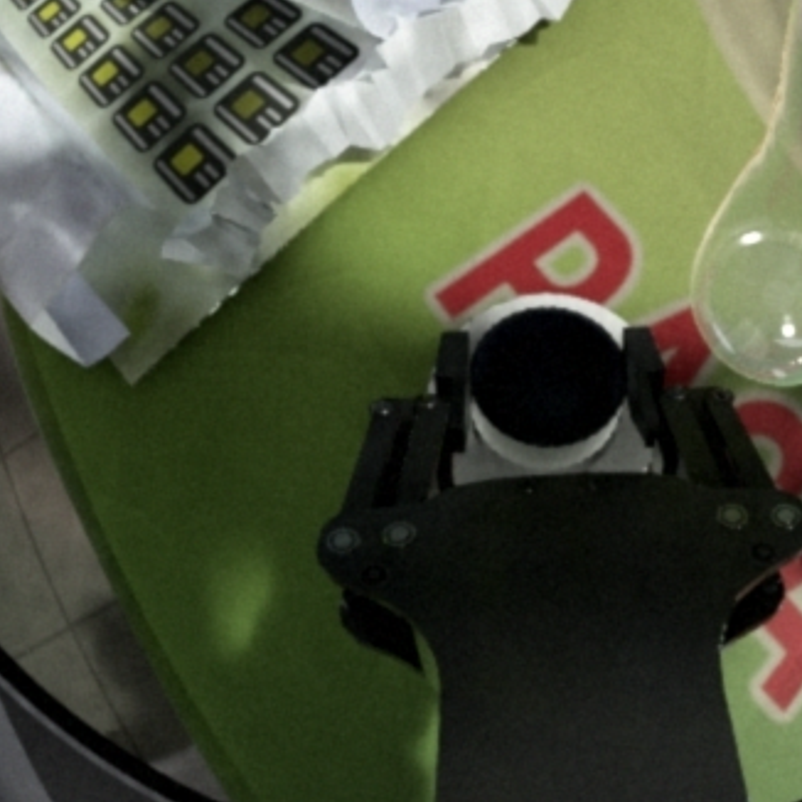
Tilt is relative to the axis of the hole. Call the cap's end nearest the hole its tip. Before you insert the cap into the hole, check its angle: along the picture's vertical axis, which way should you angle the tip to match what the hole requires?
Up

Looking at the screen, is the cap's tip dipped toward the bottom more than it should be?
Yes

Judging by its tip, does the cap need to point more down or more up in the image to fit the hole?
up
